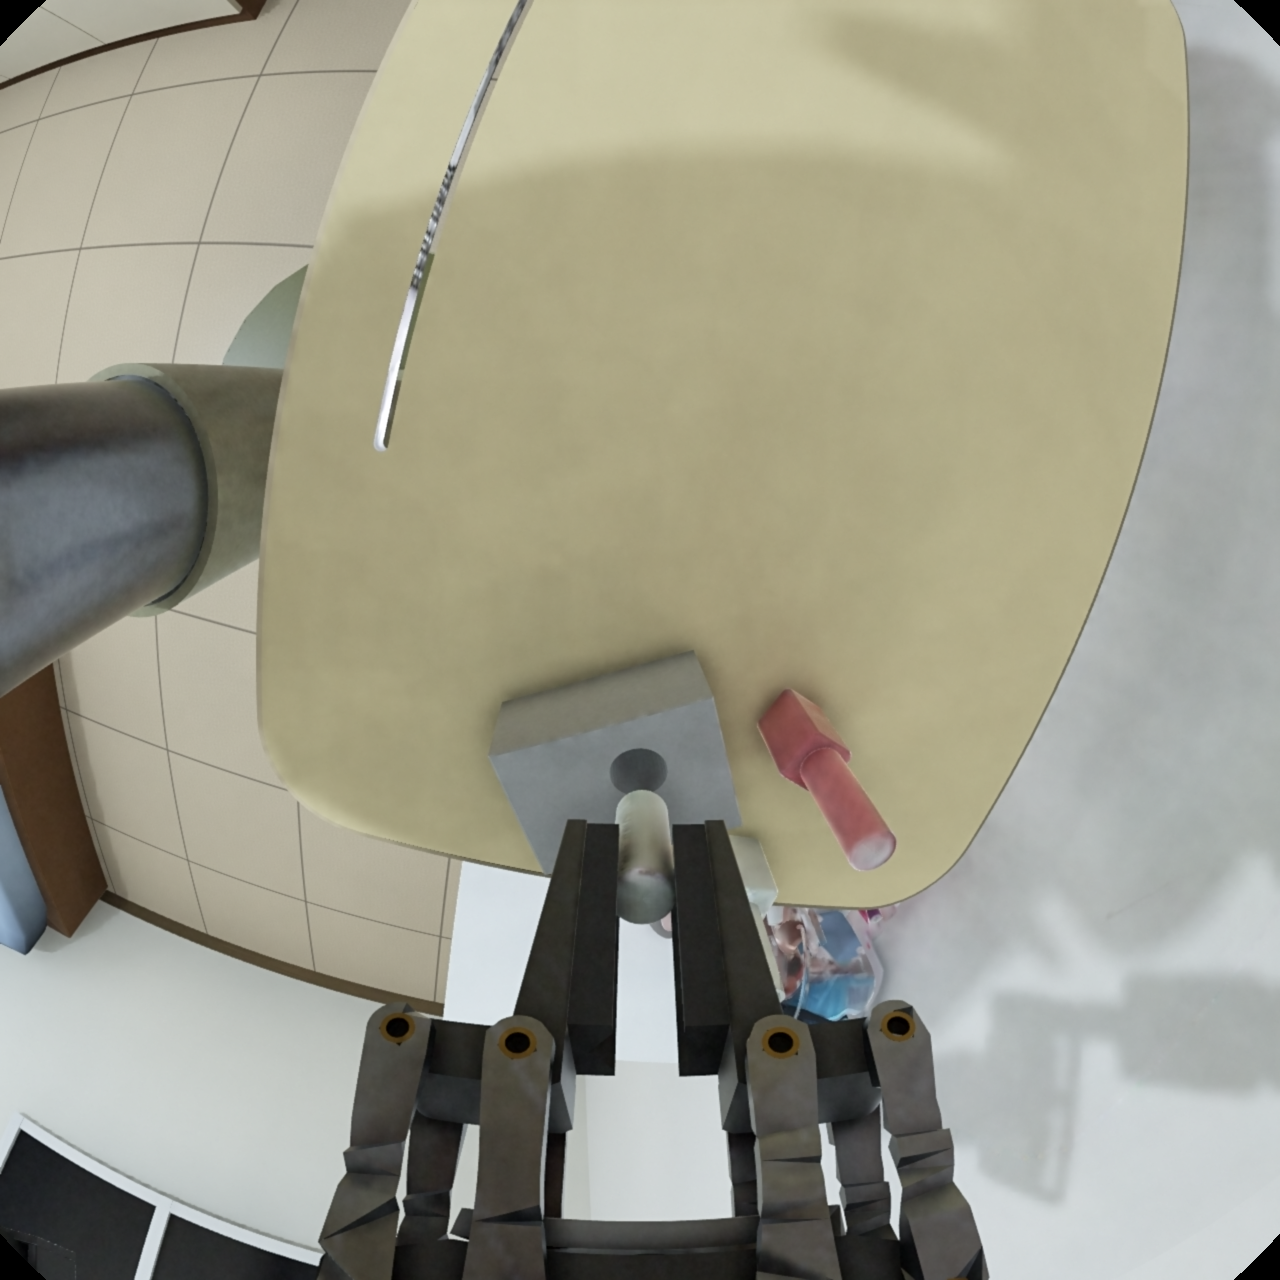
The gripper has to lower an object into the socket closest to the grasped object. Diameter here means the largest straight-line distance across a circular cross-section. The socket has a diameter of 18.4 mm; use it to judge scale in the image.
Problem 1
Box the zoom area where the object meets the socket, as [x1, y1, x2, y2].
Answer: [450, 700, 750, 1000]
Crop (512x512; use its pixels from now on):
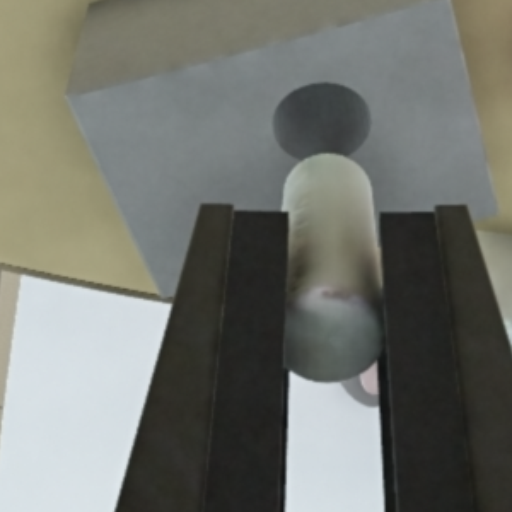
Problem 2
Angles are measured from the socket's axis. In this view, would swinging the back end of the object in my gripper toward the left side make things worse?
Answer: Yes
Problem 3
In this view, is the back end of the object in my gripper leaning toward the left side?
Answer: Yes
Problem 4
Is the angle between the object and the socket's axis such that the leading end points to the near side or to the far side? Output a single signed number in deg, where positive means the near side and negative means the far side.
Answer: -14
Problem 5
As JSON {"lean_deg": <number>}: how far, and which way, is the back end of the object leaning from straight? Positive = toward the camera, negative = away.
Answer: {"lean_deg": 14}
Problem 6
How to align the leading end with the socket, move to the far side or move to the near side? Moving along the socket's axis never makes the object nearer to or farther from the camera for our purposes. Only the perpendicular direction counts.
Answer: Near side
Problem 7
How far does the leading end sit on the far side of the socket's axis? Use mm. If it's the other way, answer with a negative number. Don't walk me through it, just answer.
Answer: 0.7
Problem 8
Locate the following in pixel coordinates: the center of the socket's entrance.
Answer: (321, 123)
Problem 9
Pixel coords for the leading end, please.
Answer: (327, 190)
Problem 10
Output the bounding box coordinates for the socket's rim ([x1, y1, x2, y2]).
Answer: [272, 82, 371, 163]
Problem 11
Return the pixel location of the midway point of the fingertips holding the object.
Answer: (333, 278)
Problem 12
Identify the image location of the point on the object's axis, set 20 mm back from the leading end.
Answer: (330, 243)
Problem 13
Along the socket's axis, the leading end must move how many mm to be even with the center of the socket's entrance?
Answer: 19.4 mm
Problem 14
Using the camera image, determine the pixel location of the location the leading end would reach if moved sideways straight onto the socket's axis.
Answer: (331, 187)
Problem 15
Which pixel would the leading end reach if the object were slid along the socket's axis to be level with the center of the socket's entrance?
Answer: (318, 127)
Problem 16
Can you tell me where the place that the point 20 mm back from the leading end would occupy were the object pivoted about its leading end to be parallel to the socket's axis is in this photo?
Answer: (338, 268)
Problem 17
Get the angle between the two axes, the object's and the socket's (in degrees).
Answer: 15°
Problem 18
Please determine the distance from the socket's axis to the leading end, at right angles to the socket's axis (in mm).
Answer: 0.9 mm
